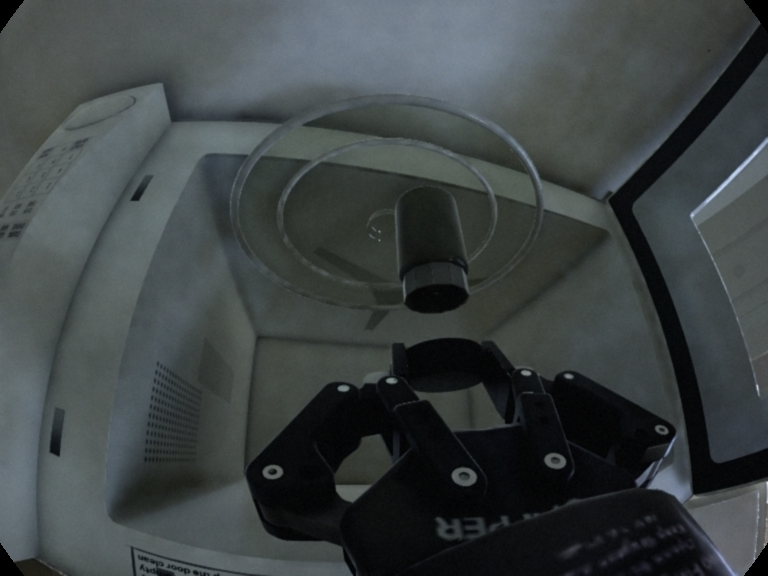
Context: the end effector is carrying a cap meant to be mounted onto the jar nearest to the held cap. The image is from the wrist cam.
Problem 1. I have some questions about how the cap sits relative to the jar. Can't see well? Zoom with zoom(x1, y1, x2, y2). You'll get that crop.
zoom(360, 240, 520, 400)
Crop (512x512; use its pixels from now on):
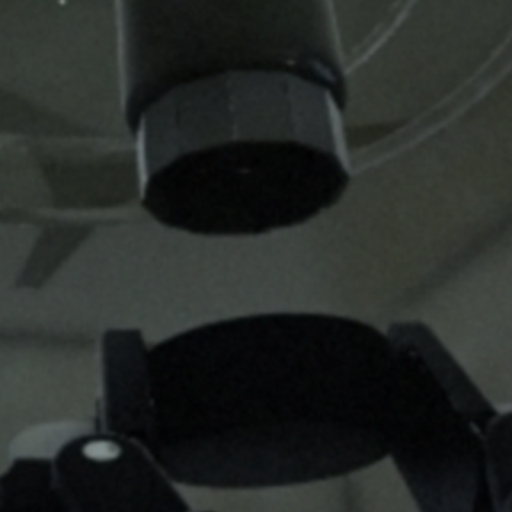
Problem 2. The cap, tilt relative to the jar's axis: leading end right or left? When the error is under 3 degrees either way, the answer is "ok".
ok
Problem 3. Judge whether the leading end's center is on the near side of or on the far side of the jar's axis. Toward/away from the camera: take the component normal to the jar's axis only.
far side
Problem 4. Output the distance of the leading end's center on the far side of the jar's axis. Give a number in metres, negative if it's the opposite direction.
0.003
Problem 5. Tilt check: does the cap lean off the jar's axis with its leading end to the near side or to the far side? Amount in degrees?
far side, 3 degrees
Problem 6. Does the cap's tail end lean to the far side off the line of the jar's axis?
no
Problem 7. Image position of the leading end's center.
x=264, y=360
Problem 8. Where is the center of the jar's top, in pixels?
x=246, y=192
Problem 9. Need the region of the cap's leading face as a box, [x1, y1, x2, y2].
[136, 308, 392, 401]
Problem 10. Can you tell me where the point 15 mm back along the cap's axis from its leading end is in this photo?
x=271, y=446
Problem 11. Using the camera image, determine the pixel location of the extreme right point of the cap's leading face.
x=392, y=346
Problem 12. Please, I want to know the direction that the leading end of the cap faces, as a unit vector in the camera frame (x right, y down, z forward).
[0.00, -0.84, 0.54]
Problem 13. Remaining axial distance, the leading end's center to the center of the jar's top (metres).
0.030 m
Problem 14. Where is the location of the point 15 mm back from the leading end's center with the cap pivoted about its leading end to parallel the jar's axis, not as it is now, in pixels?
x=272, y=447
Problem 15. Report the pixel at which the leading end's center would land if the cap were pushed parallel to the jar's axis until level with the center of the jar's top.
x=248, y=198
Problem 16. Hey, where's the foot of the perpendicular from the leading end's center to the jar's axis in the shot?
x=262, y=355
